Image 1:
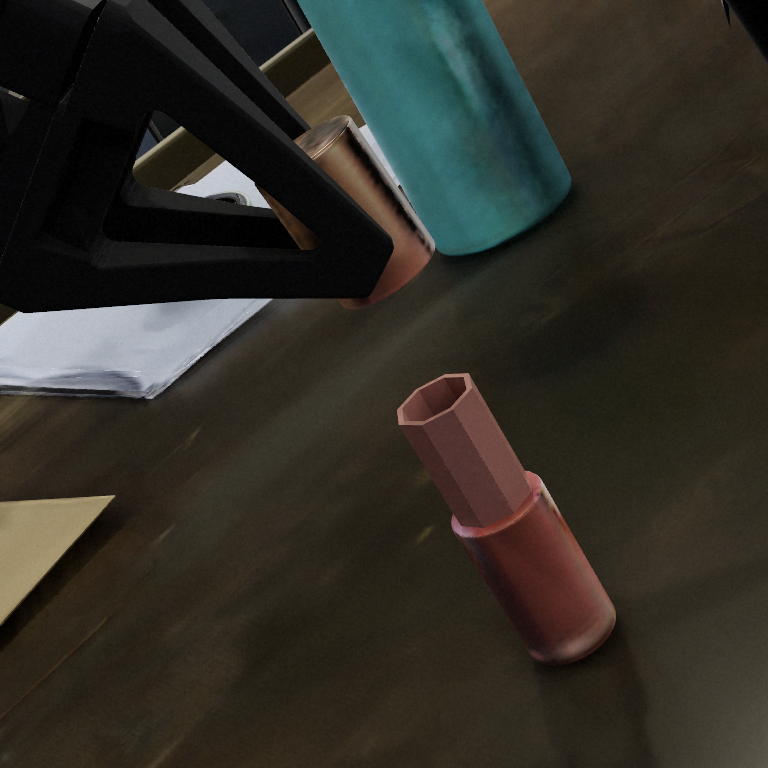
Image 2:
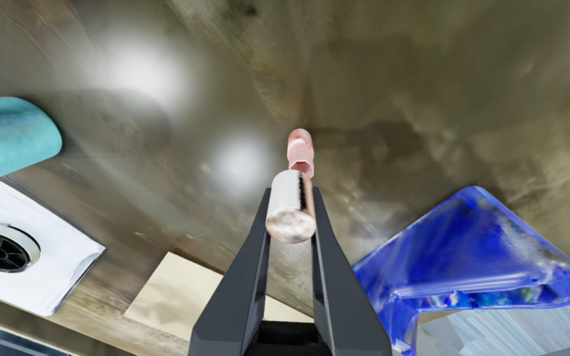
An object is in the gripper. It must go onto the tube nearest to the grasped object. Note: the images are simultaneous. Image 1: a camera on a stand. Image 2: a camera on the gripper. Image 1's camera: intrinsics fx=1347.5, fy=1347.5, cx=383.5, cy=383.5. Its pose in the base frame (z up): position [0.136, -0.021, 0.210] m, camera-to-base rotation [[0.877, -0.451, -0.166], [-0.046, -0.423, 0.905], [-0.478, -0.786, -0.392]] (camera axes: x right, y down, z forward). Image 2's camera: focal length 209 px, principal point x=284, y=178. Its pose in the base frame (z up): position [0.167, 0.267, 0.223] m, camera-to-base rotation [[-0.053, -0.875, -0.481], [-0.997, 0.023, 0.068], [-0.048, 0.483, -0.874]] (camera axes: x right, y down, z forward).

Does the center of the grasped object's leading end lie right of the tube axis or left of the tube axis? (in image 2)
left
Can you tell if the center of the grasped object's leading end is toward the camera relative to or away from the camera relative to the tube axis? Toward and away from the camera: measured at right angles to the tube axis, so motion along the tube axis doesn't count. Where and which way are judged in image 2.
toward
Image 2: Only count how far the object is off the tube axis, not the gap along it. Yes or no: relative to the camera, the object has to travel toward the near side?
No
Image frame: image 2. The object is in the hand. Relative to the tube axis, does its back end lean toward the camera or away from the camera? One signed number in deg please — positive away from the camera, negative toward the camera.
4
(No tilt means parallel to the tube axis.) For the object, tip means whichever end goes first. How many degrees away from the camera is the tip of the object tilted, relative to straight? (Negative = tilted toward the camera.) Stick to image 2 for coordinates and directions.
-4°
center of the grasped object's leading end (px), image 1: x=388, y=275
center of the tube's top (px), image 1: x=433, y=398
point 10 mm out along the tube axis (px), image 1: x=413, y=365
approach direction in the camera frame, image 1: [0.48, 0.79, 0.39]
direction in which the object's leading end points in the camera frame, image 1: [0.55, 0.75, 0.38]
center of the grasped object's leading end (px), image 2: x=291, y=186
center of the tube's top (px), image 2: x=301, y=171
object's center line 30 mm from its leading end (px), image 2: x=291, y=219
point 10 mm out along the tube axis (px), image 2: x=301, y=177
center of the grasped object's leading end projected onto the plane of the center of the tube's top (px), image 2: x=292, y=166
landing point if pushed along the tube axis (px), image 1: x=449, y=378
